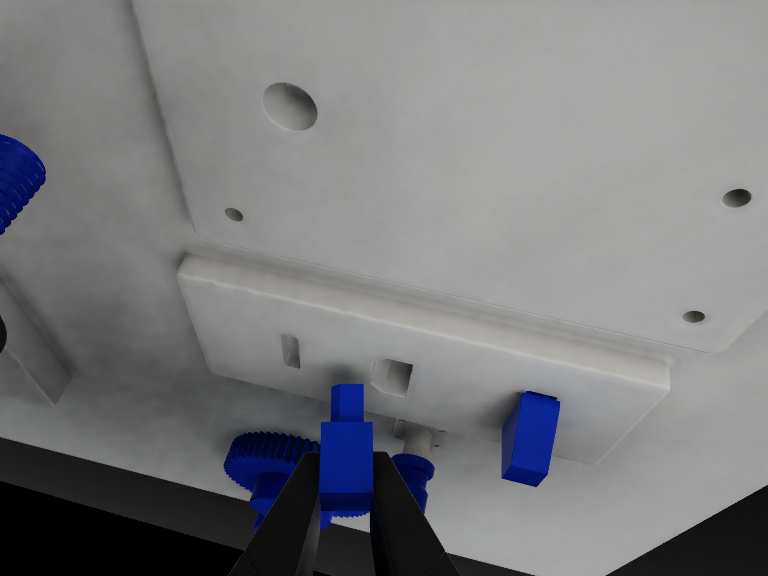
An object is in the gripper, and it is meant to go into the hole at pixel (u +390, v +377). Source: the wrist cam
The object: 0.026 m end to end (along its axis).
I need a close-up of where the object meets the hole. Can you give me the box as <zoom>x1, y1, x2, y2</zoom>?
<zoom>270, 270, 520, 520</zoom>
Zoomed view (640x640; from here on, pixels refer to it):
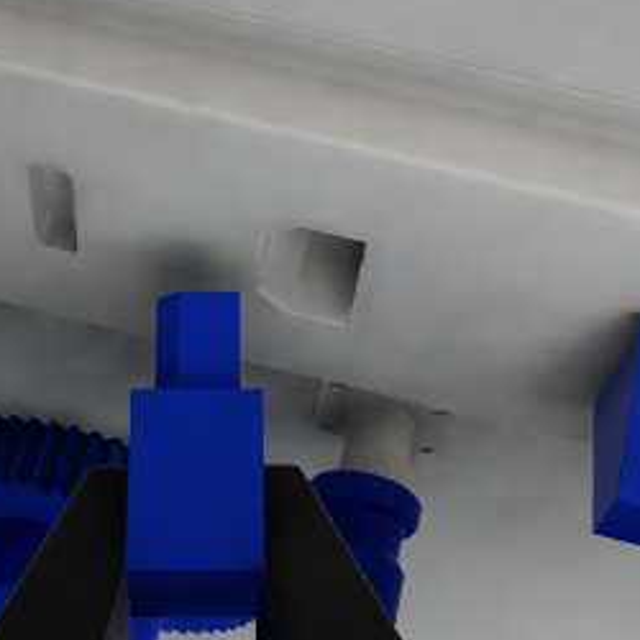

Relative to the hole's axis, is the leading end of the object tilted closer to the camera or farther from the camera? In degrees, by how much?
Closer, 4°

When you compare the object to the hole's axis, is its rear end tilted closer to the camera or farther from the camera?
Farther

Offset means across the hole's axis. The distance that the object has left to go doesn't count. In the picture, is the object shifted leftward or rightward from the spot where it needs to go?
It's shifted leftward.

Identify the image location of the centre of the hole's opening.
(307, 276)

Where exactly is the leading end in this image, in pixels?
(197, 321)

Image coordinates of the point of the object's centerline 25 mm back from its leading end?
(193, 580)

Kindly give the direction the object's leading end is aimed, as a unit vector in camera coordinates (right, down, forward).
[-0.02, -0.86, 0.51]

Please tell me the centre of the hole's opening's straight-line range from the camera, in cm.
16.2 cm

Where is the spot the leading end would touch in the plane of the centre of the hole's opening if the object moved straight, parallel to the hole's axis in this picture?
(216, 255)

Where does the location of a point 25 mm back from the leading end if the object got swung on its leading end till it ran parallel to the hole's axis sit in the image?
(126, 565)
